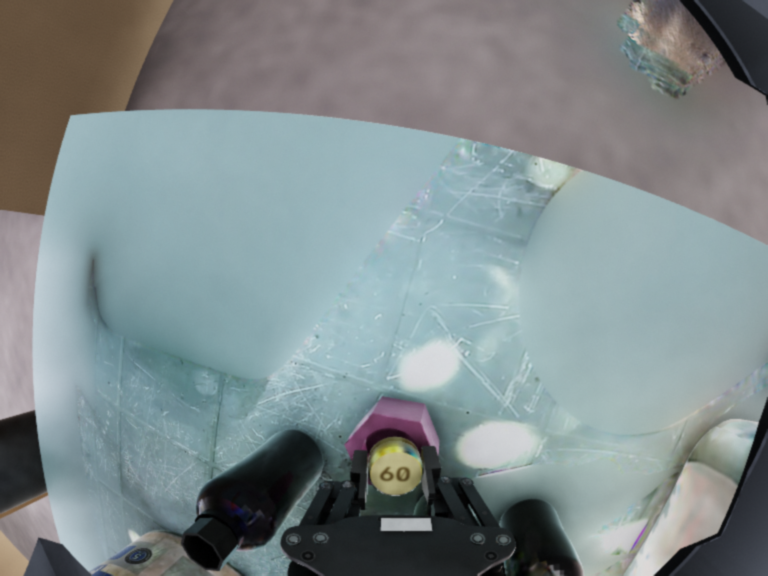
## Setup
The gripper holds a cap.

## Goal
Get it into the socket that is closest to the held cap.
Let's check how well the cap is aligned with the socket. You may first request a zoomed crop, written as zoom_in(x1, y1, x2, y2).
zoom_in(300, 350, 440, 490)
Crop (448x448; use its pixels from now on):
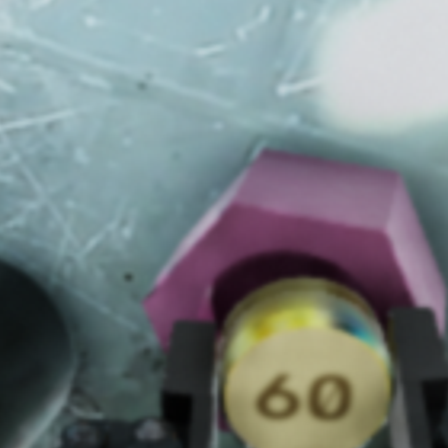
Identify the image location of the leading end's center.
(301, 349)
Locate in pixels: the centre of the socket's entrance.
(288, 335)
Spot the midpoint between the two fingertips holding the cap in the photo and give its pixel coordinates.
(301, 351)
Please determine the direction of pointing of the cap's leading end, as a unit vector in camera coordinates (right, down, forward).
[-0.01, -0.01, 1.00]
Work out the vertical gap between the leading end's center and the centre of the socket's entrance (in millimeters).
5.5 mm
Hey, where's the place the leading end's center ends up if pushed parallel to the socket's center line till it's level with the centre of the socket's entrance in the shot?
(306, 335)
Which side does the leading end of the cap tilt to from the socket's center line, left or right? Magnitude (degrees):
left, 10°
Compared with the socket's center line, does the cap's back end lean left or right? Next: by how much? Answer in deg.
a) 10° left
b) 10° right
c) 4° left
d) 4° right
b
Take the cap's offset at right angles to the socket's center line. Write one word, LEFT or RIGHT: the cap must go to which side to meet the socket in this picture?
LEFT
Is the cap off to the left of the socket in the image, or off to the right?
It's off to the right.
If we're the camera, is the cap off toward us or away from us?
toward us
